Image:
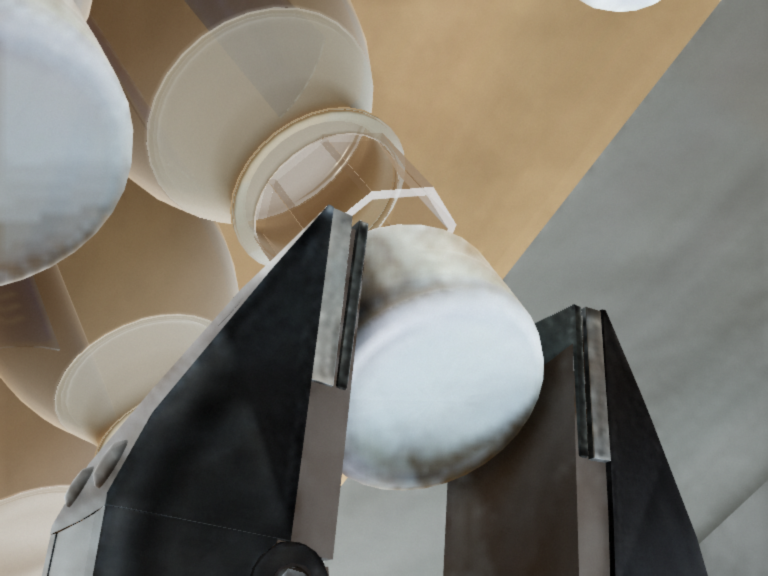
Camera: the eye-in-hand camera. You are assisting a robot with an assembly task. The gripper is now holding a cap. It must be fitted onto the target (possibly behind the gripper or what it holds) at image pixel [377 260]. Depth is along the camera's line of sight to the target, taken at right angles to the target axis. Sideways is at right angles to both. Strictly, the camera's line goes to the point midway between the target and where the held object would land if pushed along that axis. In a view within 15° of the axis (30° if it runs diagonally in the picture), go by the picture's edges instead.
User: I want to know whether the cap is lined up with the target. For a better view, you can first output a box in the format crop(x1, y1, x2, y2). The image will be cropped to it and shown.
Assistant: crop(190, 140, 580, 530)
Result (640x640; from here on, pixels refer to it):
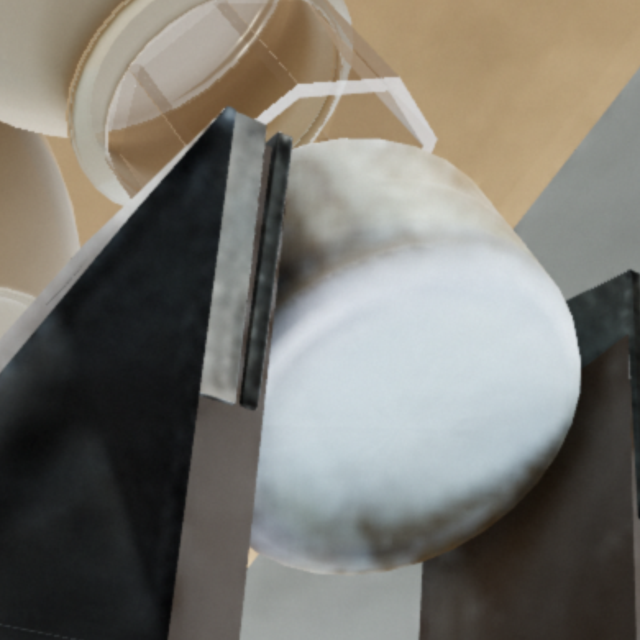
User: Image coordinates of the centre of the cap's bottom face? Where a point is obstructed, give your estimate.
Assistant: [332, 304]
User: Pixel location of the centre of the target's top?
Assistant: [308, 198]
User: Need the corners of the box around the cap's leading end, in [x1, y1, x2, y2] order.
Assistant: [148, 134, 505, 454]
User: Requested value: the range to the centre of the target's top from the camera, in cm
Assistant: 11.6 cm
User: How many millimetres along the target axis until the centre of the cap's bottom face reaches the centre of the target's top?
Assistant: 8.3 mm
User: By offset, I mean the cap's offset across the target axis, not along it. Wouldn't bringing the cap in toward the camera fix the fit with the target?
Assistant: Yes
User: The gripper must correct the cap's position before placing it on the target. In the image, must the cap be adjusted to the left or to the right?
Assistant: To the right
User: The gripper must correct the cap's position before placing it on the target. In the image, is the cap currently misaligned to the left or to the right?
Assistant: To the left
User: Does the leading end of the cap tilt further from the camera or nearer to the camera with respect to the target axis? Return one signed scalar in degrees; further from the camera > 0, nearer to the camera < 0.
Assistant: 21
